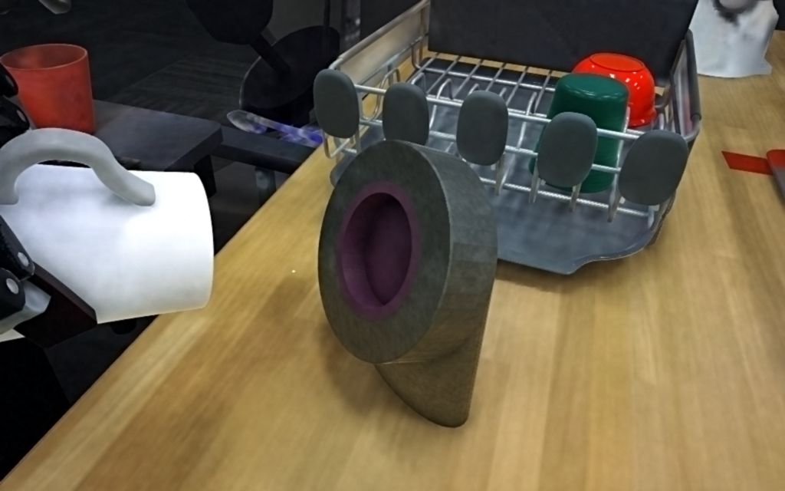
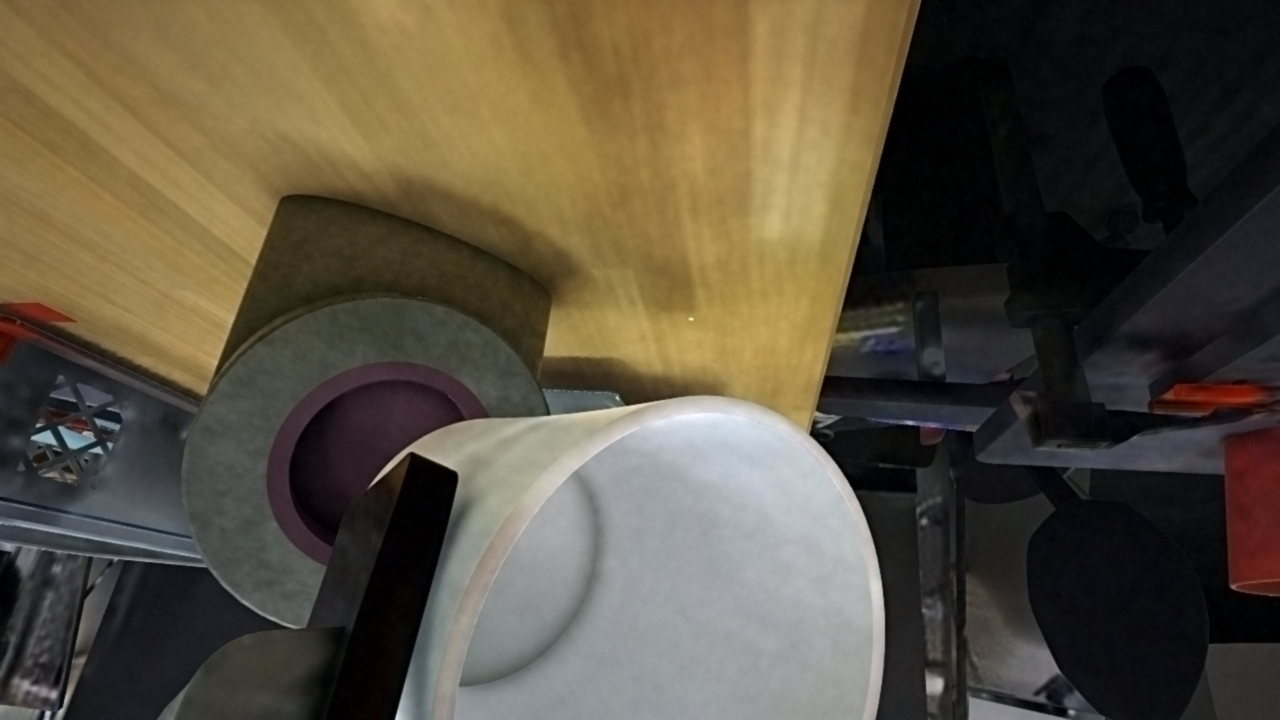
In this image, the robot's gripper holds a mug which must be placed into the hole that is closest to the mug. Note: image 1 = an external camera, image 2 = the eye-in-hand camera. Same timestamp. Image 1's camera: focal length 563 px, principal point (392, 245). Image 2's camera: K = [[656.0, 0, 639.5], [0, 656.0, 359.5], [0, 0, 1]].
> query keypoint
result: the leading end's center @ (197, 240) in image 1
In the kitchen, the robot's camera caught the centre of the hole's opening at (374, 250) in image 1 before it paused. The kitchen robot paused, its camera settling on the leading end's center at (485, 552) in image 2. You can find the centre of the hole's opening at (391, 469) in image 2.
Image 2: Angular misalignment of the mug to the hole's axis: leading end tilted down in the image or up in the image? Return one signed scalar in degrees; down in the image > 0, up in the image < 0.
10
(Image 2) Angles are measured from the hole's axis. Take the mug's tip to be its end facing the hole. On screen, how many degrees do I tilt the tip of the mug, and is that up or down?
10°, up
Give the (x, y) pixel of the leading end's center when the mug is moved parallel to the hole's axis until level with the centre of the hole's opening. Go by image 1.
(365, 256)
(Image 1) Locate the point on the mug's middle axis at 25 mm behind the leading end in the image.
(139, 244)
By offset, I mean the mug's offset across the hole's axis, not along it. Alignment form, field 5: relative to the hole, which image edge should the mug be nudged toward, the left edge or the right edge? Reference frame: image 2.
Left edge
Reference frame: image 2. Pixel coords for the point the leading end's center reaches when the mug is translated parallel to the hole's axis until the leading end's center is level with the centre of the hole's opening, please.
(412, 452)
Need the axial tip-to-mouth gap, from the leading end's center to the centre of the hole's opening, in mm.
97
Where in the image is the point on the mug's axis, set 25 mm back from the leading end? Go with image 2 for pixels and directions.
(527, 575)
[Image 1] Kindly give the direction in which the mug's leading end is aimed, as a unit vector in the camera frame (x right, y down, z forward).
[0.85, -0.07, 0.52]
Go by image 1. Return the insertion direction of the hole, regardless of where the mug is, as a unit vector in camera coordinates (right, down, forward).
[0.79, 0.09, 0.61]
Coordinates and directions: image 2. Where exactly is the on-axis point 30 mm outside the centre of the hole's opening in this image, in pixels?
(406, 494)
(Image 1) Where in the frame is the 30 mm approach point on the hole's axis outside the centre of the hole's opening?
(328, 245)
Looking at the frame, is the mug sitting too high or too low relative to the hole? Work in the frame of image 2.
Too high
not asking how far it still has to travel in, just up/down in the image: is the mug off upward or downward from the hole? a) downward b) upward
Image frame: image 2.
b
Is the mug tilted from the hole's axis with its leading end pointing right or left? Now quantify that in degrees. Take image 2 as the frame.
5° left
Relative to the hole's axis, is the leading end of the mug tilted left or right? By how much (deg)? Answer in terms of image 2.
5° left
